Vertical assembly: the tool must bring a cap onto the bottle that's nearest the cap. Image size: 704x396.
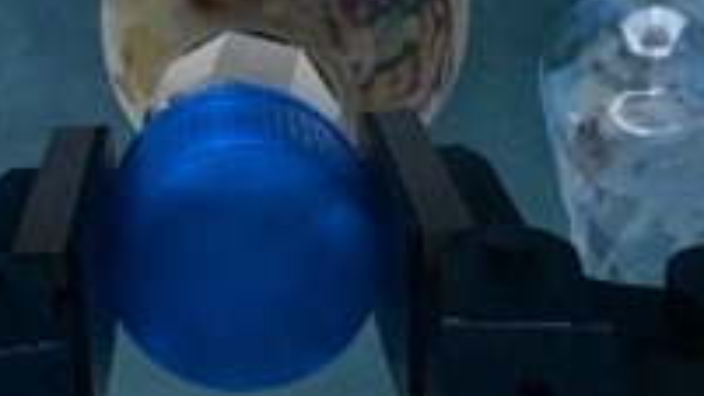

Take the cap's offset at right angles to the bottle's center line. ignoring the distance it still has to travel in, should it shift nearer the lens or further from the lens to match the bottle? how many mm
nearer the lens, 1.1 mm

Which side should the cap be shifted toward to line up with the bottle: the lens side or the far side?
the lens side

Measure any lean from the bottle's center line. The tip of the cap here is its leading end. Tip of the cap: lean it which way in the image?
Right

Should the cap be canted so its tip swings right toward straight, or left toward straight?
Right

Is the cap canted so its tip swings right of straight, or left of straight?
Left

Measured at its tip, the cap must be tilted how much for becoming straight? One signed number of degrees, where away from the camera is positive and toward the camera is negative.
-8°

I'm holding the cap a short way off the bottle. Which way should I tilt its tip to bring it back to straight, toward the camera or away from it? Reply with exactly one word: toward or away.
toward

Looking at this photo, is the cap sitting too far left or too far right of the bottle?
It's sitting too far right.

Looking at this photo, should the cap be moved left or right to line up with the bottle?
It should be moved left.
